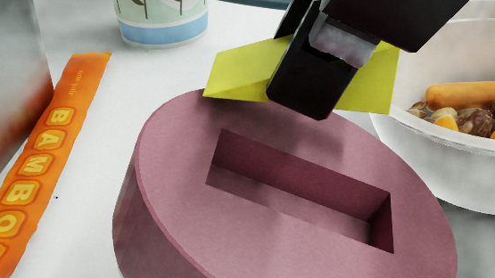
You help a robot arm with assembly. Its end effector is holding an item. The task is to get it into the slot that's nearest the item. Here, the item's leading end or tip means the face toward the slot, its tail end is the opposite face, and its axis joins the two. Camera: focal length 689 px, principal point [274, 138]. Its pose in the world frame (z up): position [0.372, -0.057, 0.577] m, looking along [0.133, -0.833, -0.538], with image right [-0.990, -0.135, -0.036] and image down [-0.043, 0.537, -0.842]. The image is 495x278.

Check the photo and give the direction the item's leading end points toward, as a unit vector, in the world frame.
[0.10, -0.03, -0.99]
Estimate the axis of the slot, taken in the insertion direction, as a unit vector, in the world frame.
[0.40, 0.00, -0.92]
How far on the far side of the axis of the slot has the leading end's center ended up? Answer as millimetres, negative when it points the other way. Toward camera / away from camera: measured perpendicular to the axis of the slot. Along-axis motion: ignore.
30
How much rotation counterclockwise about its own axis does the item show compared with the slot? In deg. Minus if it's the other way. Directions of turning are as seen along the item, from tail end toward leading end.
1
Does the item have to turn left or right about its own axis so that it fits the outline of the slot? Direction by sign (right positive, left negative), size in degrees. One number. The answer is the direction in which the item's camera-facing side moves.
-1
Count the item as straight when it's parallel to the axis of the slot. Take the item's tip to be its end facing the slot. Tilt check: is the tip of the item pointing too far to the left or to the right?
right
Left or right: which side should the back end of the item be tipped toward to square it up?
Right
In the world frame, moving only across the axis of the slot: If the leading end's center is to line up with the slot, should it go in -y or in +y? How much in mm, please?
+y, 32 mm
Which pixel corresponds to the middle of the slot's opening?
[304, 188]
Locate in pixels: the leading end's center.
[298, 83]
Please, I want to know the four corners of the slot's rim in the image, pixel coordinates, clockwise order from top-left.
[221, 128], [390, 192], [394, 254], [204, 184]
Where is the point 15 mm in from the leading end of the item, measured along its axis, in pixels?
[301, 43]
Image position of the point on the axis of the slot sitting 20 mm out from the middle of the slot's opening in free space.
[329, 141]
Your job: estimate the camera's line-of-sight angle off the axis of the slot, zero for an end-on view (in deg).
54°
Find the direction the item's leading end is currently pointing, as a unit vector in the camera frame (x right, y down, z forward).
[-0.06, 0.82, 0.58]
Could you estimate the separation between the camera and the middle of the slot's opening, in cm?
22.0 cm
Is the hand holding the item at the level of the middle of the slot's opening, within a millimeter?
No
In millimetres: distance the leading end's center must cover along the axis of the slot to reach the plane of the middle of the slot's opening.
17 mm
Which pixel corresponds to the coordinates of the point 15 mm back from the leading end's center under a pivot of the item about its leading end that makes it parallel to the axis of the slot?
[315, 46]
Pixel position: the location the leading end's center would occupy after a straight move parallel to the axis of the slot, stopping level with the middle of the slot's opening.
[280, 120]
